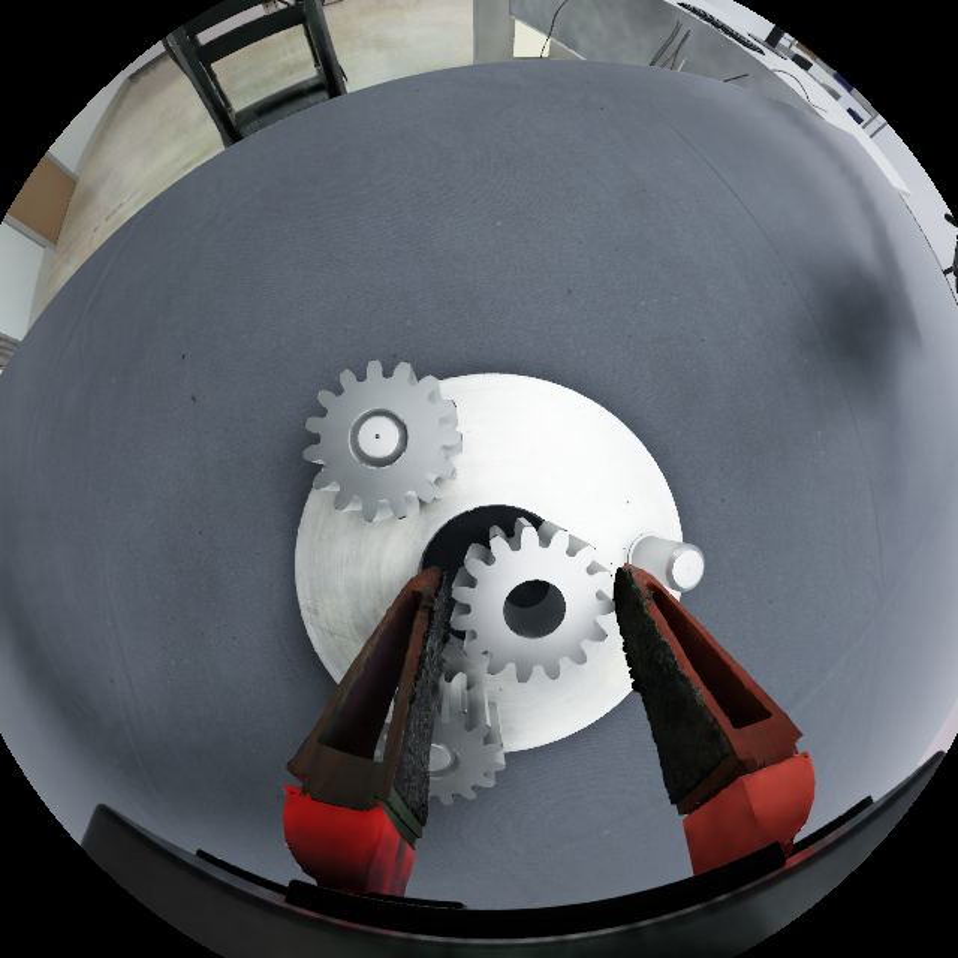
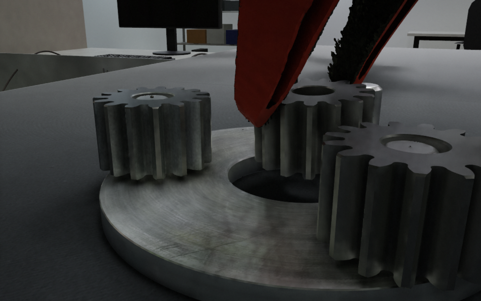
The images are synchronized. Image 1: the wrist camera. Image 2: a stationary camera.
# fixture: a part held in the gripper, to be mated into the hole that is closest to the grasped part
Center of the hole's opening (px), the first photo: [497, 584]
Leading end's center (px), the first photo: [525, 584]
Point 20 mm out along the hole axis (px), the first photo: [503, 601]
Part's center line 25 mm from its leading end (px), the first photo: [534, 609]
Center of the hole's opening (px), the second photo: [297, 173]
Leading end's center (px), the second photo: [311, 156]
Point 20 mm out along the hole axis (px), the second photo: [299, 119]
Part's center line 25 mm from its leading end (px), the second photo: [313, 90]
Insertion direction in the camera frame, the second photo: [0.00, 0.95, 0.31]
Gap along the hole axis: 4.2 mm
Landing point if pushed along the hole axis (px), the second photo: [310, 167]
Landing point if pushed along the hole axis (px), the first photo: [523, 581]

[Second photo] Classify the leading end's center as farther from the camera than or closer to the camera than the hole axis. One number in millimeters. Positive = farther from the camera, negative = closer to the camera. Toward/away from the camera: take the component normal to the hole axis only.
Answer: 7.1

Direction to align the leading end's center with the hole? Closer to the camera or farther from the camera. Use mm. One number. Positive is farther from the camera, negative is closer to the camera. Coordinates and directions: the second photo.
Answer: -7.1

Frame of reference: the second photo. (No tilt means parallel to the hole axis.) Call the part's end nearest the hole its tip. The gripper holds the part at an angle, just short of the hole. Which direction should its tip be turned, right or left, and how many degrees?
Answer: Left, 1.6 degrees

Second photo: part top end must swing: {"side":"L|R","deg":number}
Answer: {"side":"R","deg":1.6}

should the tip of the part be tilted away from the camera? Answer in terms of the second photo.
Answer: no

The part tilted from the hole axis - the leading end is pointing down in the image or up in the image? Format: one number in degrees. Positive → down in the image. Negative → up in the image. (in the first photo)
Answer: -0.9

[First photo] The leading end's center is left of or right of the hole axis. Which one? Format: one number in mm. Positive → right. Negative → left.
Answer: 8.5
